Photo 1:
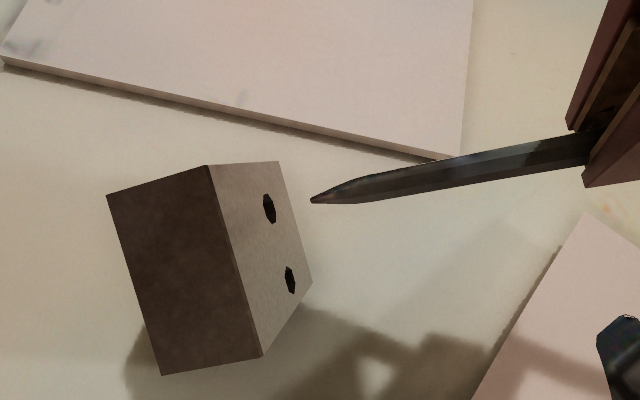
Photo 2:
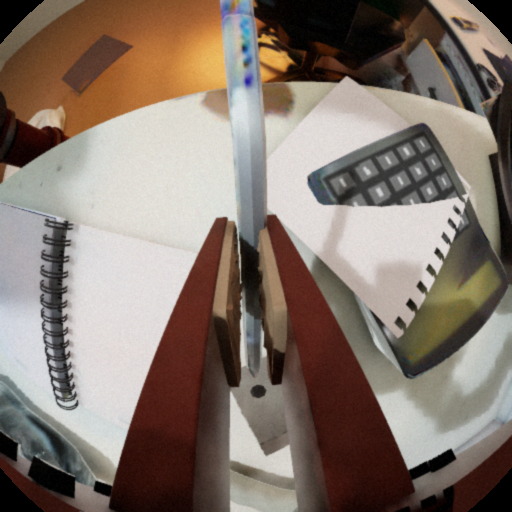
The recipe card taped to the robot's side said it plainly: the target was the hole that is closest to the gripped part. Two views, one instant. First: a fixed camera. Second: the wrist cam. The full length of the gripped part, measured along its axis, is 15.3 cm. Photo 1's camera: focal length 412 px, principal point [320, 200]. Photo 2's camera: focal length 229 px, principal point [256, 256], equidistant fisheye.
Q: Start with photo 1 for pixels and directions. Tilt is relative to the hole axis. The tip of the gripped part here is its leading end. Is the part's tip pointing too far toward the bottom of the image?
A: No

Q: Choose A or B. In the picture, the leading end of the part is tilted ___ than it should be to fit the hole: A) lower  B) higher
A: B

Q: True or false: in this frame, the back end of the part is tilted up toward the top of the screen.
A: False

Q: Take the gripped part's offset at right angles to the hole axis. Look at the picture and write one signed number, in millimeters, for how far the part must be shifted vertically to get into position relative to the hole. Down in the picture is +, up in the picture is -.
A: -1 mm

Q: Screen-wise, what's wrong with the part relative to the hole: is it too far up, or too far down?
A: It's too far down on the screen.

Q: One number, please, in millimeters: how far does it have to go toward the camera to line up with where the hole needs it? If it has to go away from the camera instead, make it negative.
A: +3 mm

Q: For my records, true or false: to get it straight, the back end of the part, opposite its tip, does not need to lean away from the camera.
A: False

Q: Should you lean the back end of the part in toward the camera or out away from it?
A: away
